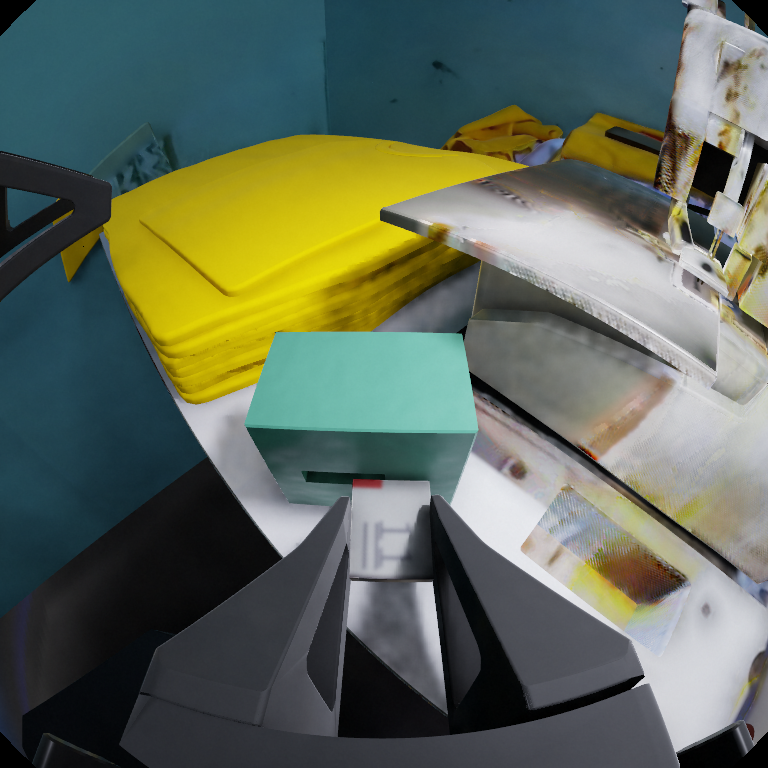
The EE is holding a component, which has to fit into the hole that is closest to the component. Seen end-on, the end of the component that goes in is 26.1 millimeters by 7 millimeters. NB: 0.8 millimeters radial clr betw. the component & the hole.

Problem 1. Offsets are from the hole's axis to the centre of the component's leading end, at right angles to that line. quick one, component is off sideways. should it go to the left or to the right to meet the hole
to the left
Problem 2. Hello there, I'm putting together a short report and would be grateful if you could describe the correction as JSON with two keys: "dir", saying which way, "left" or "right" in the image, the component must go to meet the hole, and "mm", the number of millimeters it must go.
{"dir": "left", "mm": 16.0}
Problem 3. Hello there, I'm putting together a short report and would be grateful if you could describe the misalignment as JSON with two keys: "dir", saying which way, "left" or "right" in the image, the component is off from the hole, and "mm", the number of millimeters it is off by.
{"dir": "right", "mm": 16.0}
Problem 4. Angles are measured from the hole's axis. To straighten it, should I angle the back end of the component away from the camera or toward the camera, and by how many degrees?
Toward the camera, 3.1 degrees
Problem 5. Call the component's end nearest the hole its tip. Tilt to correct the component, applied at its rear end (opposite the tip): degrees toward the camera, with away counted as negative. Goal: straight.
3.1°
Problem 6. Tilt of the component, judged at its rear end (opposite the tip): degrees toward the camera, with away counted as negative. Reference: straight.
-3.1°
